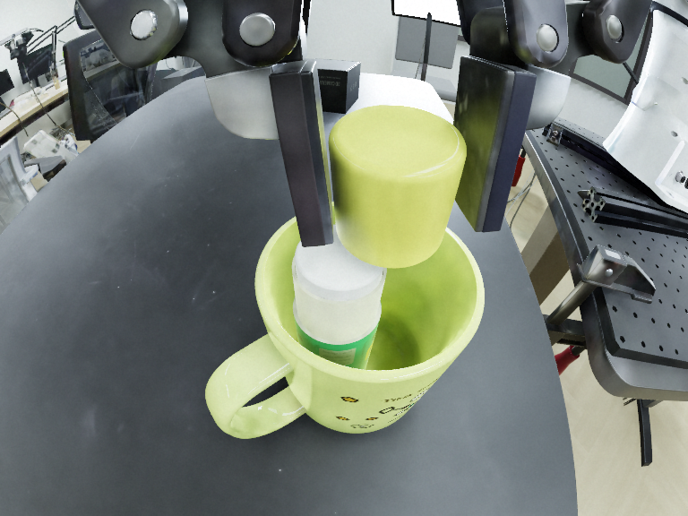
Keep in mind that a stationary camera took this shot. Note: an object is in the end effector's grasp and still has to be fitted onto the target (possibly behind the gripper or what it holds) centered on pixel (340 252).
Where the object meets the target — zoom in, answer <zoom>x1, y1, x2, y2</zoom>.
<zoom>230, 60, 490, 320</zoom>
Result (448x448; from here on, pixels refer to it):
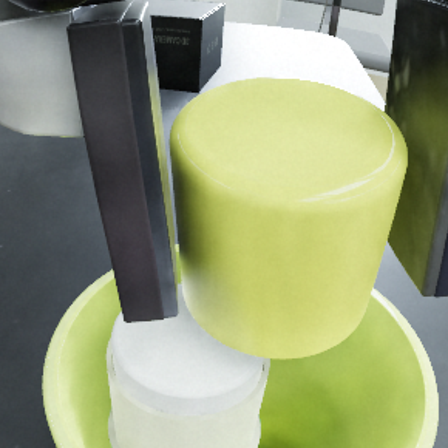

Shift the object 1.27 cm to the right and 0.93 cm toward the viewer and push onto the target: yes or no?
No. That move goes the wrong way. Swing the object's back end 4° to the right and 8° away from the viewer, pivoting on its bottom. Shift the object 1.27 cm to the left and 0.93 cm toward the viewer. Then push it straight on.
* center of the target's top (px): (189, 332)
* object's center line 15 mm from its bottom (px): (283, 211)
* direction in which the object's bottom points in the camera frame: [0.05, 0.58, 0.82]
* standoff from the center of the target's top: 0.49 cm
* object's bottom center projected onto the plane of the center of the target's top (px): (271, 302)
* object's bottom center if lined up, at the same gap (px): (190, 309)
